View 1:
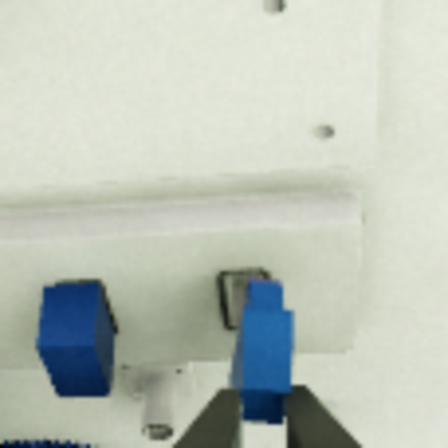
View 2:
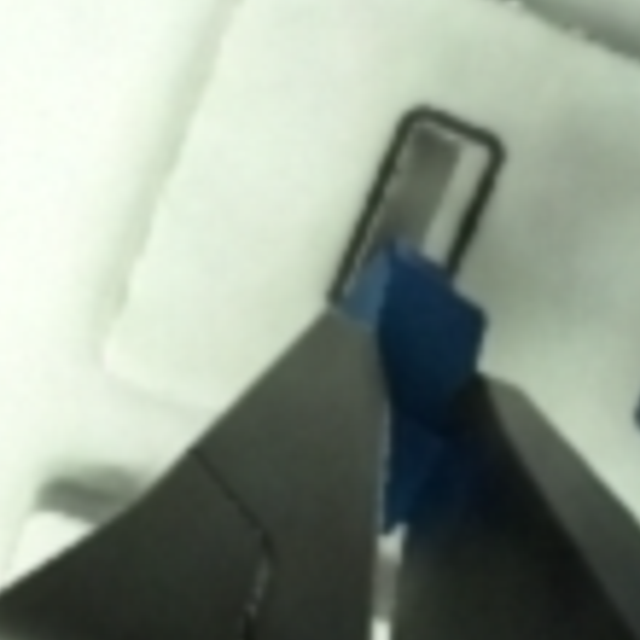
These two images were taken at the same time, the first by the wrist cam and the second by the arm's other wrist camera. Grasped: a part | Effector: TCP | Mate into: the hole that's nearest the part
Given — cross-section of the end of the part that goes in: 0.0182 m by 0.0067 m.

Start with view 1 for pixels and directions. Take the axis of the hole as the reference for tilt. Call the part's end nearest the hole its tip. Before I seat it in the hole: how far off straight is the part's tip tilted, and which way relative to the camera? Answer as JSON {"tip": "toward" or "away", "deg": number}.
{"tip": "away", "deg": 11.9}

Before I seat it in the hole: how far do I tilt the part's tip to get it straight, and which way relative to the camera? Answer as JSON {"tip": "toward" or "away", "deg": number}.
{"tip": "toward", "deg": 11.9}

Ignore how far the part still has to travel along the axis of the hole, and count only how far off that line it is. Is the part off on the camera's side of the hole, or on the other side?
the camera's side

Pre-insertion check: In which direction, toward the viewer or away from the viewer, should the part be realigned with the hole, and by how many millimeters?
Away from the viewer, 9.8 mm

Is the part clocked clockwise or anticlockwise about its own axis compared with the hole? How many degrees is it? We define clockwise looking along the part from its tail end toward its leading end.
12.4 degrees clockwise

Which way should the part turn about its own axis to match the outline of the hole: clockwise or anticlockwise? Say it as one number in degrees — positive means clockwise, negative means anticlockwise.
-12.4

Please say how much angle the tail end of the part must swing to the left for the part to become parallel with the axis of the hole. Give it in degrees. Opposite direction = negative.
-0.1
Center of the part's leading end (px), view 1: x=258, y=312
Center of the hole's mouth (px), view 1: x=246, y=301
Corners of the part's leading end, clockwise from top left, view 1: x=248, y=277, x=282, y=280, x=267, y=344, x=236, y=341
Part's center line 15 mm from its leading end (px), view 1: x=260, y=365
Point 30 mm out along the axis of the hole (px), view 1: x=250, y=422
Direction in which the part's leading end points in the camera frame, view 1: [0.00, -0.54, 0.84]
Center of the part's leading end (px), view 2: x=364, y=327
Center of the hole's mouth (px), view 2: x=415, y=227
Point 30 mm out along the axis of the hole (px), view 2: x=475, y=286
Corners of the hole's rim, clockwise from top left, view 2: x=419, y=122, x=488, y=151, x=413, y=329, x=344, y=303
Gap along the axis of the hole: 9.6 mm
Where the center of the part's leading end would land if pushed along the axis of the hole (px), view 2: x=353, y=305
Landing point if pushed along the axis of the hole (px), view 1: x=256, y=274

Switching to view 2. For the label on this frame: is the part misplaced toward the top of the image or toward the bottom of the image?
Bottom
